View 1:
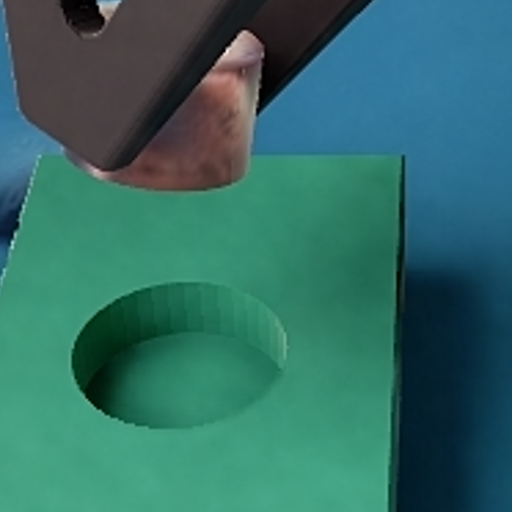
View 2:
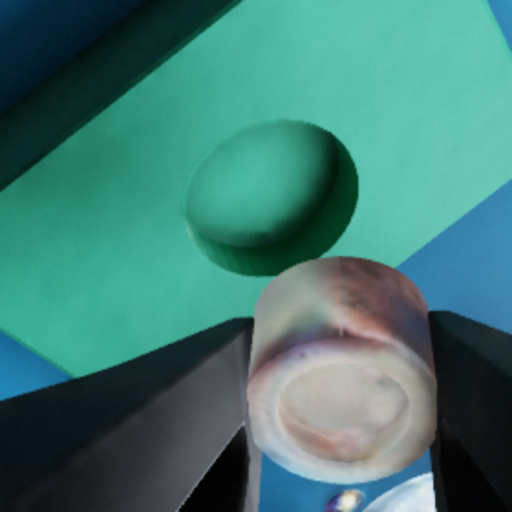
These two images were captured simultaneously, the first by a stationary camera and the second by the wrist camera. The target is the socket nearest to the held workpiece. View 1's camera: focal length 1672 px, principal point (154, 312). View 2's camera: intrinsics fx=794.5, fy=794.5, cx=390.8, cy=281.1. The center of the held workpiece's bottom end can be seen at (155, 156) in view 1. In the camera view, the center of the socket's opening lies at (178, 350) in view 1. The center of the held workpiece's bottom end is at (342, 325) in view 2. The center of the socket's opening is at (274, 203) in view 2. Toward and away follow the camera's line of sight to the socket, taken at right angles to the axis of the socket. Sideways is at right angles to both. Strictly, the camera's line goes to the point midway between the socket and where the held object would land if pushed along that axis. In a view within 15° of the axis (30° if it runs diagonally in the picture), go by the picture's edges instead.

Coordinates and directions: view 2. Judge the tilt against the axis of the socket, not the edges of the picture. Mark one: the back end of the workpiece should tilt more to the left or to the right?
right
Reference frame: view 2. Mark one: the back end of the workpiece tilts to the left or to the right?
left
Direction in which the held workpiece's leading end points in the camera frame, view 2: [-0.05, -0.61, 0.79]
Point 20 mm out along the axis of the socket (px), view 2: (316, 276)
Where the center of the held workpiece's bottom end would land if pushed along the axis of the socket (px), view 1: (178, 349)
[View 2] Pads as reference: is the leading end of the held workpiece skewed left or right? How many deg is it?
0 degrees
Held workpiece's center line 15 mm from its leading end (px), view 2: (342, 415)
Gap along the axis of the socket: 30 mm
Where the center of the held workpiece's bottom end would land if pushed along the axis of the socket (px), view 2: (272, 205)
